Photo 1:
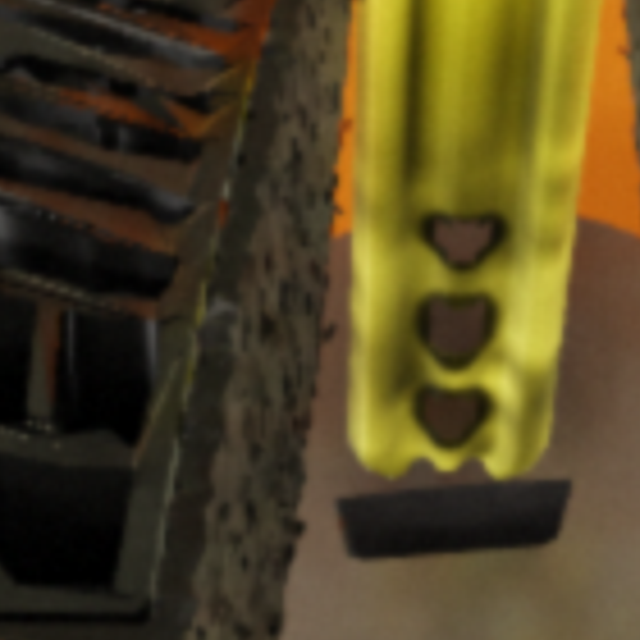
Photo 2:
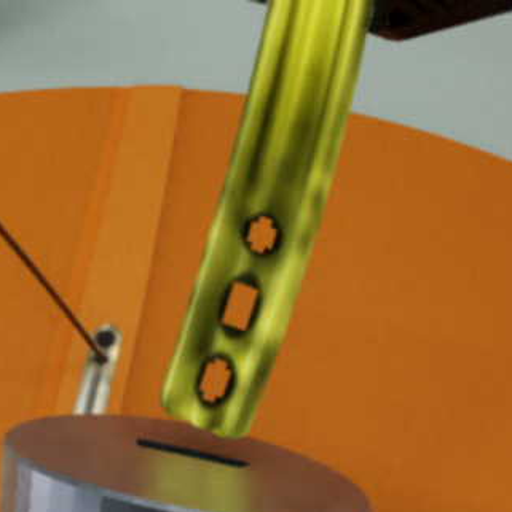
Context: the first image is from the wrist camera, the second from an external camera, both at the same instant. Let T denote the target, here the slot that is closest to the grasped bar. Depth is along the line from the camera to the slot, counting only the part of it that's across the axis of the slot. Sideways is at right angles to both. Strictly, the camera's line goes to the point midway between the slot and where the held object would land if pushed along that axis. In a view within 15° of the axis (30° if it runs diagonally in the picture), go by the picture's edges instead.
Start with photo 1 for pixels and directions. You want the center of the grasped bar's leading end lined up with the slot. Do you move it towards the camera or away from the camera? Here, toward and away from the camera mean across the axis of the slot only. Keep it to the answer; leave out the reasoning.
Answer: towards
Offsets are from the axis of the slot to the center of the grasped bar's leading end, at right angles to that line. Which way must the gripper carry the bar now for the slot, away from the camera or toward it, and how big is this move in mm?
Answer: Toward the camera, 2.0 mm.
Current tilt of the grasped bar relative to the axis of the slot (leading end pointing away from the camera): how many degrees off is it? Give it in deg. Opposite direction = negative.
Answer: 4
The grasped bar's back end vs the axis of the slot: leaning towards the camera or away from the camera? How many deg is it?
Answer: 4 deg towards
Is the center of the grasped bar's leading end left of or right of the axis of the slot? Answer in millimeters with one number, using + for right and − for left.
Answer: 0.8
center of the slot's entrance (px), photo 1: [452, 519]
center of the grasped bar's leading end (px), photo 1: [447, 466]
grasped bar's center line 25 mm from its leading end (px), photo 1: [461, 270]
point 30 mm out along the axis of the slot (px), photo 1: [376, 286]
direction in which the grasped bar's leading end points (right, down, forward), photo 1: [-0.09, 0.67, 0.73]
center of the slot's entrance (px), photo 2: [191, 453]
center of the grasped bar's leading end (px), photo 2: [198, 426]
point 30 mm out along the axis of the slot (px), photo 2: [217, 236]
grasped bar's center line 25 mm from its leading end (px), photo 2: [254, 258]
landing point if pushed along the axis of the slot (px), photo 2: [194, 450]
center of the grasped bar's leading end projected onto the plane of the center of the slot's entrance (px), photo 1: [455, 490]
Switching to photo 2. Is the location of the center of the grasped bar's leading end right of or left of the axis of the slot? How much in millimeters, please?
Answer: 0.4 mm right
